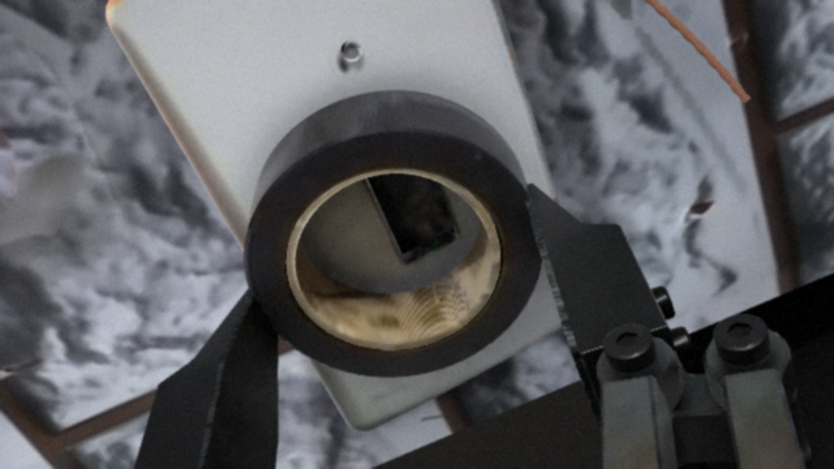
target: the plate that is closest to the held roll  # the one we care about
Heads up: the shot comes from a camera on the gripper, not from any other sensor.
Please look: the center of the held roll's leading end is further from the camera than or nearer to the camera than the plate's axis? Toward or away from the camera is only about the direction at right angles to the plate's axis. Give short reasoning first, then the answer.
Leading end at (391, 217), plate at (391, 188)
Gap along the axis ≈ 4.9 mm
Pushed straight on, it lands at (388, 206)
Its miss has a component of 15.8 px further from the camera
Scale that way ≈ 4.12 px/mm
Offset = 15.8 / 4.12 = 3.8 mm
Answer: Further
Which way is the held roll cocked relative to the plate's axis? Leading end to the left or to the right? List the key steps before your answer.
Leading end at (391, 217)
10 mm back along its center line: (392, 243)
If it were straight, that would be at (398, 241)
The difference has a component of 6.0 px to the left
At about 5.0 px/mm, that's 6.0 / 5.0 = 1.2 mm
Its back end leans asin(1.2 / 10) = 7° that way, so its leading end points to the right
Answer: Right
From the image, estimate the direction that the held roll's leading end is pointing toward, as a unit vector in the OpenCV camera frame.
[-0.05, -0.53, 0.84]
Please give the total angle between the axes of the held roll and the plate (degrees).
7°
